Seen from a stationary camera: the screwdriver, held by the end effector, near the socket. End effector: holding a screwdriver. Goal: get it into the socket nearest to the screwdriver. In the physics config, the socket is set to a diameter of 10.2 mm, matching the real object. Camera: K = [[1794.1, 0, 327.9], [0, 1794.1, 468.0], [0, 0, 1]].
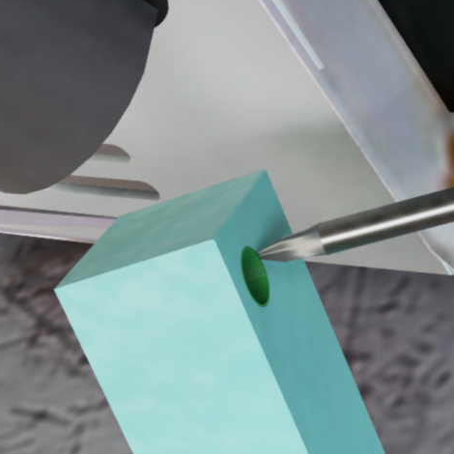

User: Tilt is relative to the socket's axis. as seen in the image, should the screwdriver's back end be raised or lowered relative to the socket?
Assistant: it should be raised.
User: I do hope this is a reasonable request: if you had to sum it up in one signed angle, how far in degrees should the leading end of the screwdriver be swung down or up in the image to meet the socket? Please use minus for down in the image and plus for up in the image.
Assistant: -2°
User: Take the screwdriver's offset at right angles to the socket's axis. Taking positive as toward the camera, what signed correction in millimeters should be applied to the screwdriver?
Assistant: +2.6 mm
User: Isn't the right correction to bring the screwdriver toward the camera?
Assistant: Yes
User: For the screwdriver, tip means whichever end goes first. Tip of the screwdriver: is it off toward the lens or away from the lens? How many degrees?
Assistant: Toward the lens, 6°
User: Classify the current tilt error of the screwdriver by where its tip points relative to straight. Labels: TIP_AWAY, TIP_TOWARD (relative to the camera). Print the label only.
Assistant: TIP_TOWARD
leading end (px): [260, 255]
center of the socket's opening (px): [255, 276]
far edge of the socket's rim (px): [265, 273]
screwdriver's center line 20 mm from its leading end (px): [367, 227]
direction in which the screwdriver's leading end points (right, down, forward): [-0.94, 0.22, 0.26]
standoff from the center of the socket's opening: 0.11 cm
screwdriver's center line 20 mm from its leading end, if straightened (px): [363, 223]
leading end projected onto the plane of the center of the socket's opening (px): [255, 257]
